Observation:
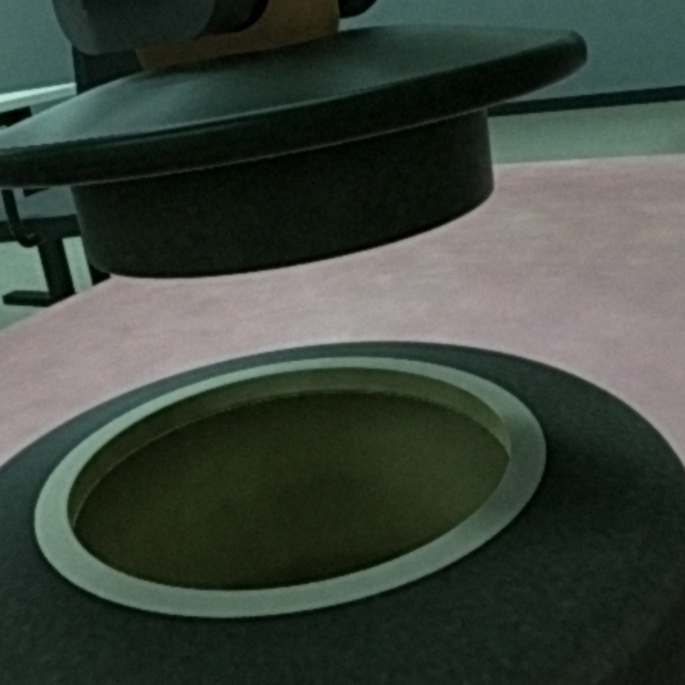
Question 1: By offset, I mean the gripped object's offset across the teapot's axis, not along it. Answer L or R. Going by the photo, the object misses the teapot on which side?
R
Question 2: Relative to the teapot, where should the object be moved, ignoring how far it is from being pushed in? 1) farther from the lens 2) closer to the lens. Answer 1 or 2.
1
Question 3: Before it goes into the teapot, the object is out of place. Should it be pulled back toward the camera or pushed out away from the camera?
Pushed out
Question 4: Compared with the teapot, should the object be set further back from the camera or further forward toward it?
Further back
